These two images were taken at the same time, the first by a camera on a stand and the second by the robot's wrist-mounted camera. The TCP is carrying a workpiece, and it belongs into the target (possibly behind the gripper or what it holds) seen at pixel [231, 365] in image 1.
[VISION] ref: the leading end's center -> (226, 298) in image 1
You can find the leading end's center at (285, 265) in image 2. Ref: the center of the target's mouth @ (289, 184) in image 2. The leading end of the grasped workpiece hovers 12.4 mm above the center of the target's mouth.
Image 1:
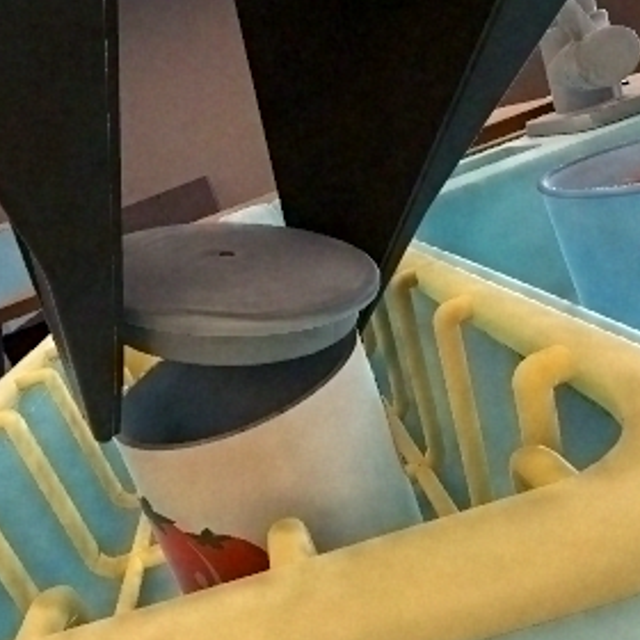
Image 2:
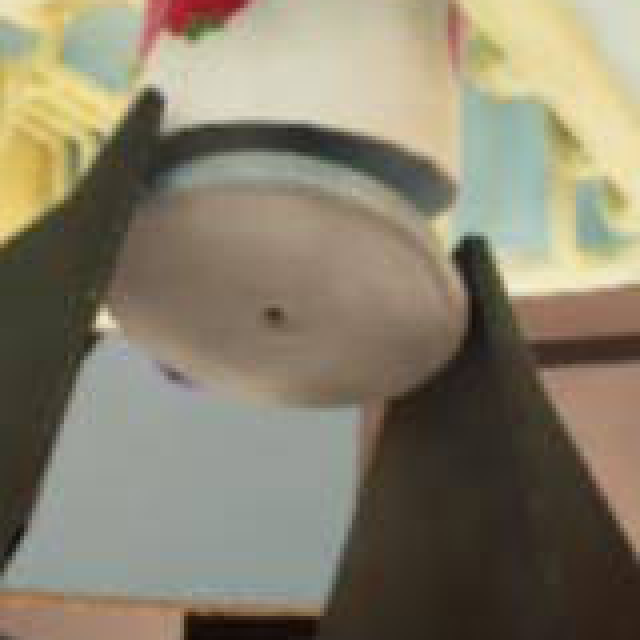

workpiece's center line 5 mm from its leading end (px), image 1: (227, 269)
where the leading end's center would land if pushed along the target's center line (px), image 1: (253, 365)
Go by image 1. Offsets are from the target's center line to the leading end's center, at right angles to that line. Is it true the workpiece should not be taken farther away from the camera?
No
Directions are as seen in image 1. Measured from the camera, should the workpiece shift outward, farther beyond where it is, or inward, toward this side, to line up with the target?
Outward
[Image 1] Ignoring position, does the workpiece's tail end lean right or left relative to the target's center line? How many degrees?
right, 19.9°
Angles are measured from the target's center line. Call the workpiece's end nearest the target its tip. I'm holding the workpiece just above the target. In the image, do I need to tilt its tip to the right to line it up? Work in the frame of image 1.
Yes
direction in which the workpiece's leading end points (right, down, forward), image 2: [0.17, -0.76, 0.62]
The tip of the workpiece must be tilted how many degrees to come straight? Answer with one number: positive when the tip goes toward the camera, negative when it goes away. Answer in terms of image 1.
+10.4°
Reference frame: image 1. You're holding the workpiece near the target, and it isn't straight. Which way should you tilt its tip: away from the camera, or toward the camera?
toward
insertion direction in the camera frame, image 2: [0.08, -0.95, 0.30]
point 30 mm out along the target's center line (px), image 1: (166, 203)
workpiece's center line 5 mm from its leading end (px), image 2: (279, 296)
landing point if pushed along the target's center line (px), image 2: (292, 172)
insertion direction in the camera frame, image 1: [0.35, 0.92, 0.17]
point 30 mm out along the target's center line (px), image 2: (272, 409)
